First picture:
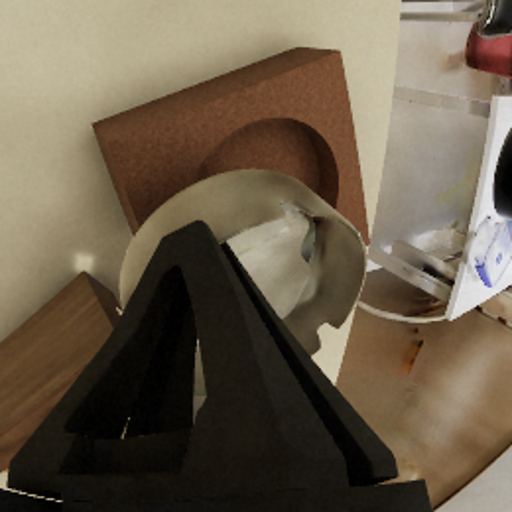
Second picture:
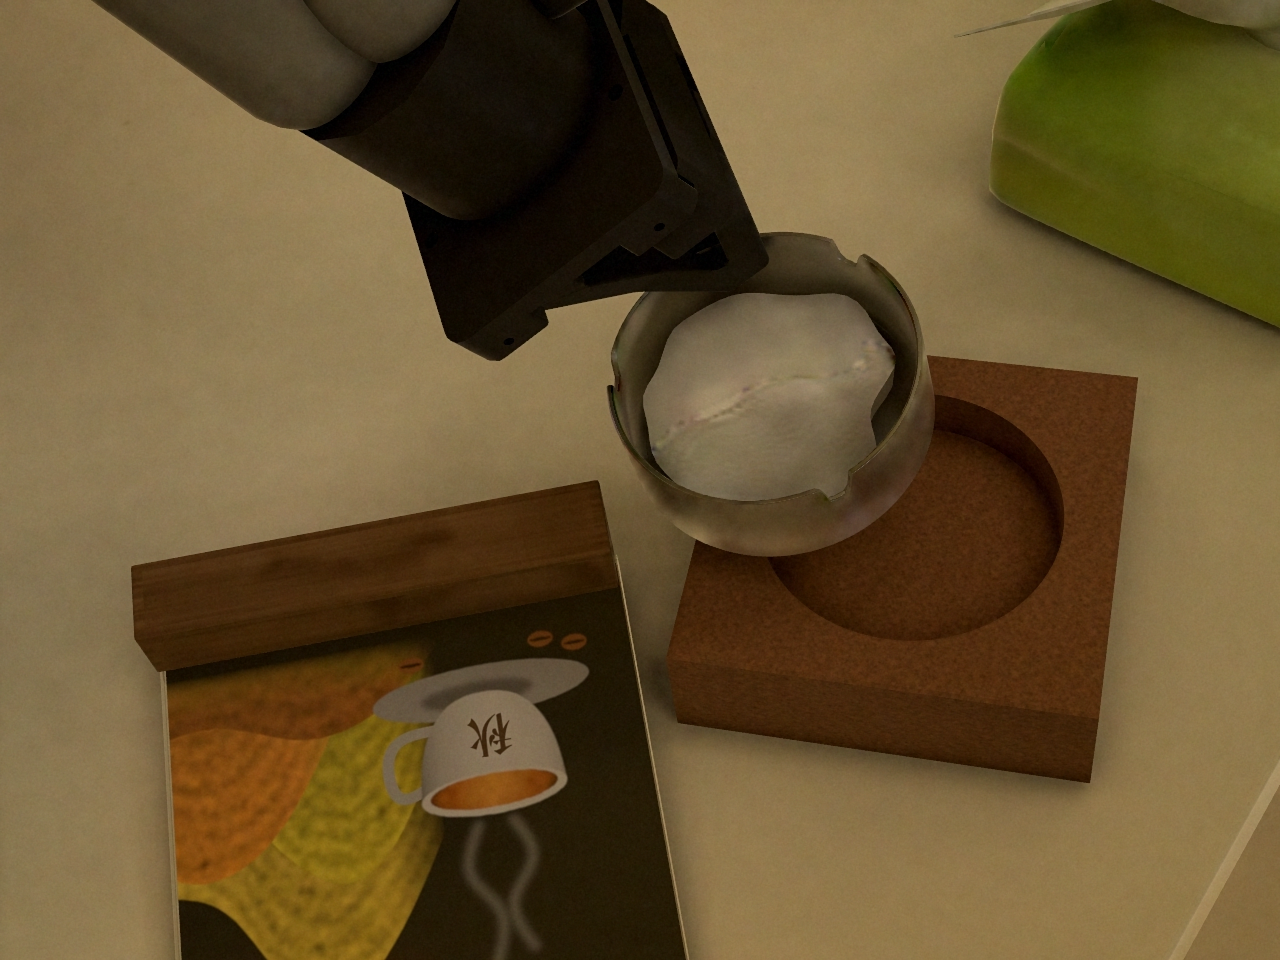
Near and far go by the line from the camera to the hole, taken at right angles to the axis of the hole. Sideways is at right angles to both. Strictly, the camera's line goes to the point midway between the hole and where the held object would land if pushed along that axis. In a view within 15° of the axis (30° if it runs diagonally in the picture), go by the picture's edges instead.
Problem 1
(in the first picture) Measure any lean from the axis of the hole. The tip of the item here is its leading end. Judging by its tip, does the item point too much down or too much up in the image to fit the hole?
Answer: up

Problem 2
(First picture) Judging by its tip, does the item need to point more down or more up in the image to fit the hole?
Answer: down

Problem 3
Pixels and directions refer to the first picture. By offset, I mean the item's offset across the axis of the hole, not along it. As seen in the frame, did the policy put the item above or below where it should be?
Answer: Below

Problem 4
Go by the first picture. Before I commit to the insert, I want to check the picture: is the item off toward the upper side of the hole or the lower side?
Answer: It's off toward the lower side in the picture.

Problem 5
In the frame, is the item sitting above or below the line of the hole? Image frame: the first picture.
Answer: Below

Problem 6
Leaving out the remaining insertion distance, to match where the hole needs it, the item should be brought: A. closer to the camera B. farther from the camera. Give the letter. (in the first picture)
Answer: B
